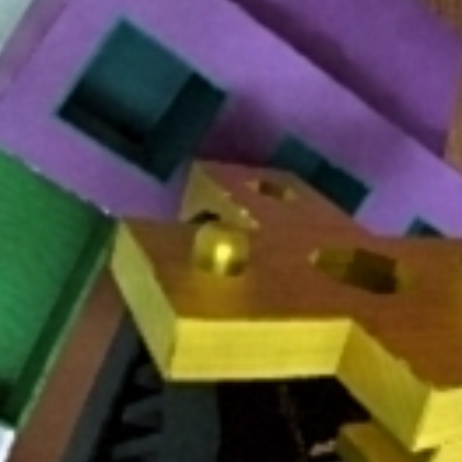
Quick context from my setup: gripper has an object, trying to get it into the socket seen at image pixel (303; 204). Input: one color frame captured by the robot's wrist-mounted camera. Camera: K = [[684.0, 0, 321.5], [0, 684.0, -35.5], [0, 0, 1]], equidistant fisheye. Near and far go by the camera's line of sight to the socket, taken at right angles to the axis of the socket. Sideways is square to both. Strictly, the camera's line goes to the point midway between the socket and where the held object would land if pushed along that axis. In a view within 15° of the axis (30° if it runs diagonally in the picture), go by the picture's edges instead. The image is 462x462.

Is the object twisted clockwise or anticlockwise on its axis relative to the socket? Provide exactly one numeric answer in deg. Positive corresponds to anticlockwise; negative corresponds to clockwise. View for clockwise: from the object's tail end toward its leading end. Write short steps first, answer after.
Across its leading end, its midline runs from (223, 244) to (243, 165)
Matched to the socket, that would run from (209, 240) to (257, 170)
So it's rolled about 22° anticlockwise
Answer: 22

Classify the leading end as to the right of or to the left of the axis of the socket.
left

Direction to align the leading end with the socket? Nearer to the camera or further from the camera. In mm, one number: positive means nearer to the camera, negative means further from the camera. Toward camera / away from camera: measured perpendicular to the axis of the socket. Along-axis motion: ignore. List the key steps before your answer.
Leading end at (233, 205), socket at (303, 204)
Gap along the axis ≈ 3.0 mm
Pushed straight in, it lands at (226, 198)
Its miss has a component of 59.5 px nearer to the camera
Scale that way ≈ 5.42 px/mm
Offset = 59.5 / 5.42 = 11.0 mm
Answer: -11.0

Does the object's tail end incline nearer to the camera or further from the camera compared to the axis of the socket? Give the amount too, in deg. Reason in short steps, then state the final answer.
Leading end at (233, 205)
50 mm back along its center line: (440, 401)
If it were straight, that would be at (429, 402)
The difference has a component of 7.8 px further from the camera
At about 6.39 px/mm, that's 7.8 / 6.39 = 1.2 mm
Its tail end leans asin(1.2 / 50) = 1° that way, so its leading end points nearer to the camera
Answer: further, 1 degree

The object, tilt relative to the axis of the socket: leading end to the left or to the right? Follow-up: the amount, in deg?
left, 1 degree
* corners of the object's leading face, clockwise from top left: (192, 158), (290, 171), (270, 247), (173, 239)
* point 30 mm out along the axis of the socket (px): (407, 289)
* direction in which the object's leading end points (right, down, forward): [-0.47, -0.08, 0.88]
